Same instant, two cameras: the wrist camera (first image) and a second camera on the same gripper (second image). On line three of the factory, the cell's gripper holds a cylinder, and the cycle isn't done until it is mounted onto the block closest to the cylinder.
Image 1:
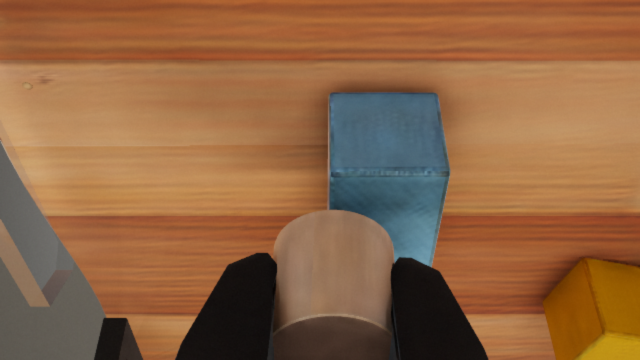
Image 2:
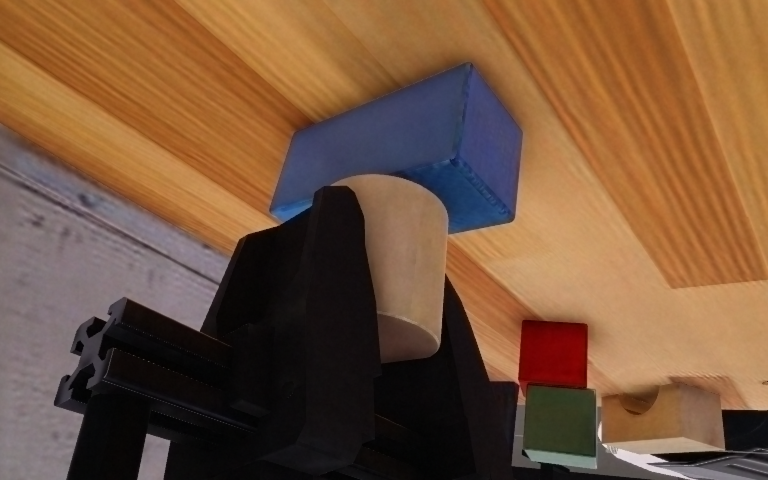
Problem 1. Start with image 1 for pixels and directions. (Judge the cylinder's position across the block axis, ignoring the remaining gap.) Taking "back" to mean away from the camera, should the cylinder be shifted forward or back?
back
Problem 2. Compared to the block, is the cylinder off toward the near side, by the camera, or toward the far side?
Toward the near side, 13.1 mm.
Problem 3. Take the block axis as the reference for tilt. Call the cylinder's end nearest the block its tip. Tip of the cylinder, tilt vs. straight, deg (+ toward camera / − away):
-6°
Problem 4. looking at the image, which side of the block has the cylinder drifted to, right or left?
left
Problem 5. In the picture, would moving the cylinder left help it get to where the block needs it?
No
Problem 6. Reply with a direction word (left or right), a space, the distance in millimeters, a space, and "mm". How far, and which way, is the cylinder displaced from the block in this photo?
left 12.3 mm
